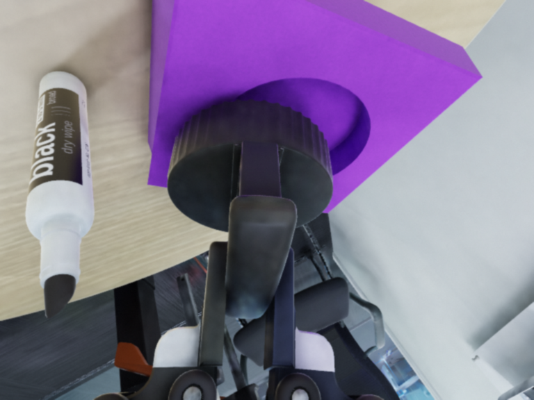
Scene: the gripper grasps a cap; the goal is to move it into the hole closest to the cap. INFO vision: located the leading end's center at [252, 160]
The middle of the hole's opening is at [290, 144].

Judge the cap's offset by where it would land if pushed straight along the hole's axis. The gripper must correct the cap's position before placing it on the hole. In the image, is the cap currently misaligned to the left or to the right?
To the left
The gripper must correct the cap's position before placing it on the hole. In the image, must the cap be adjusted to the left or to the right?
To the right
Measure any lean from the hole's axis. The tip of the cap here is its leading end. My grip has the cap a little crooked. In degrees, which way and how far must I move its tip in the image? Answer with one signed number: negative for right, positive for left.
3.3°
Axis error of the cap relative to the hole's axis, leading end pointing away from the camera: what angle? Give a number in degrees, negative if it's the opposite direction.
1.9
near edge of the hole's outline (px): [289, 77]
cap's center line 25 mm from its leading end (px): [250, 206]
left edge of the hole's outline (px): [212, 152]
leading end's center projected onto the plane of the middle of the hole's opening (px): [251, 151]
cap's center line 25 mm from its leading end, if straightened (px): [254, 207]
